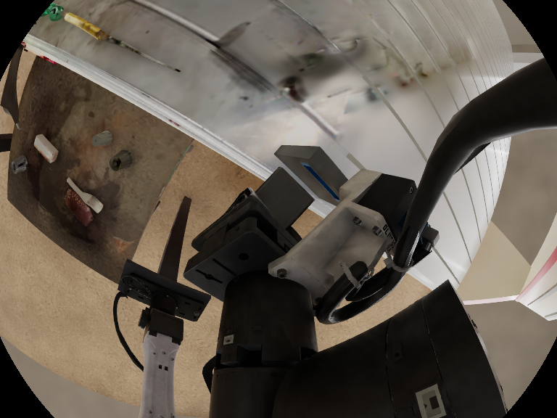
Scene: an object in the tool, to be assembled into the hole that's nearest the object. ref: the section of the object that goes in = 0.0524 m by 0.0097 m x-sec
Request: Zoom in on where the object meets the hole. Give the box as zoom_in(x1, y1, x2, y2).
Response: zoom_in(270, 130, 390, 250)
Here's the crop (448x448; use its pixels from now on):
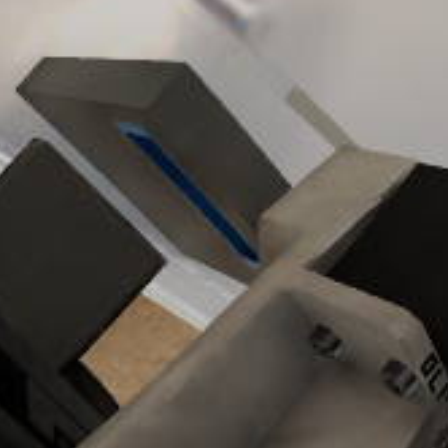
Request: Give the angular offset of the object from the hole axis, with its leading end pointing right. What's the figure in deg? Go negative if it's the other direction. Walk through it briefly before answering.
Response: Leading end at (104, 200)
30 mm back along its center line: (33, 283)
If it were straight, that would be at (35, 284)
The difference has a component of 2.0 px left
At about 3.63 px/mm, that's 2.0 / 3.63 = 0.6 mm
Its rear end leans asin(0.6 / 30) = 1° that way, so its leading end points right
So: 1
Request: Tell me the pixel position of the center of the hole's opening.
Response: (200, 202)
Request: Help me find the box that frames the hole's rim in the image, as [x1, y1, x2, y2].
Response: [124, 131, 270, 269]
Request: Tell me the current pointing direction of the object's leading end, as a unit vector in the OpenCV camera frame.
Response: [0.65, -0.76, -0.01]
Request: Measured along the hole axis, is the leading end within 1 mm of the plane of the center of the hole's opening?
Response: No
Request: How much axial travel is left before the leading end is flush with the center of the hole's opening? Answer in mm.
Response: 17.8 mm
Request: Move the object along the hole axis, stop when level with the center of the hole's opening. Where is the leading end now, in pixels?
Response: (144, 152)
